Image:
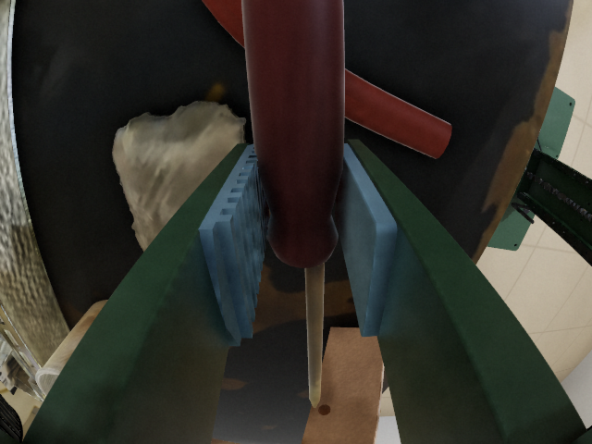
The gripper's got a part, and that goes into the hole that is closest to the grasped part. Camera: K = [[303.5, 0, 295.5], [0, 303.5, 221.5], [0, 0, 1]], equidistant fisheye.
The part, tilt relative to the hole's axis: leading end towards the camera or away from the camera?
away
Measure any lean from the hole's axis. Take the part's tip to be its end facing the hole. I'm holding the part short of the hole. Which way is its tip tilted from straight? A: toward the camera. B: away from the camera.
B
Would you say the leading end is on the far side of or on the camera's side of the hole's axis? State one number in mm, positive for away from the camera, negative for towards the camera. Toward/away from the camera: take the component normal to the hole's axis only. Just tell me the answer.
1.5
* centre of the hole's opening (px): [324, 409]
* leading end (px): [314, 406]
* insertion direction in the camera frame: [0.20, 0.86, 0.48]
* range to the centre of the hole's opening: 18.8 cm
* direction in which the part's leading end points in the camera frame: [0.05, 0.84, 0.54]
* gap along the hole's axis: 5.4 mm
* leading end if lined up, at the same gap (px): [323, 406]
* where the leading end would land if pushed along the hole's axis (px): [316, 410]
